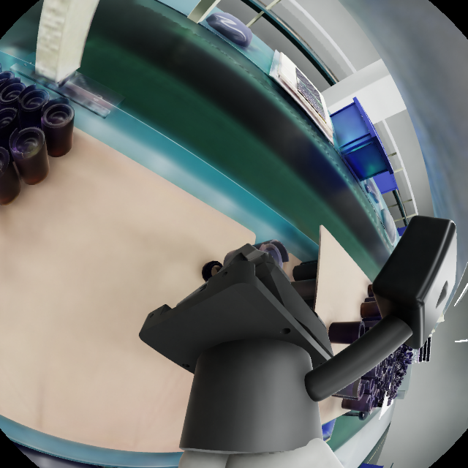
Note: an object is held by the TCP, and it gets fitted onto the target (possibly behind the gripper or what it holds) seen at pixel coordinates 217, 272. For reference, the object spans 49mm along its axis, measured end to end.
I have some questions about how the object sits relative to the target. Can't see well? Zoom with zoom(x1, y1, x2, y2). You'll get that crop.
zoom(200, 210, 300, 310)
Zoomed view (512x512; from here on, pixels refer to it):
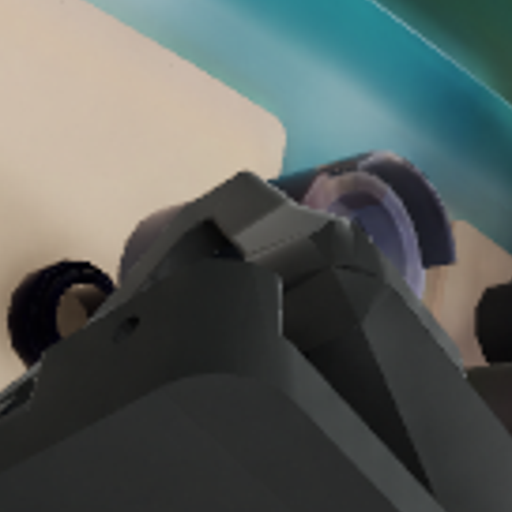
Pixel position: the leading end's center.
[183, 289]
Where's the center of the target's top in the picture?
[88, 319]
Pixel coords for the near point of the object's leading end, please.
[116, 301]
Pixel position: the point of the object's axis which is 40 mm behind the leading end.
[351, 258]
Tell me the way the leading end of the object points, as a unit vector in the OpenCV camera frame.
[-0.64, 0.23, 0.74]
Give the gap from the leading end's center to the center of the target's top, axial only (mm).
26.7 mm
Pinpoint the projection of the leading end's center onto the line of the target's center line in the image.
[172, 304]
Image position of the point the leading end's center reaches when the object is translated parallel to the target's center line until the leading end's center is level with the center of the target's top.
[98, 305]
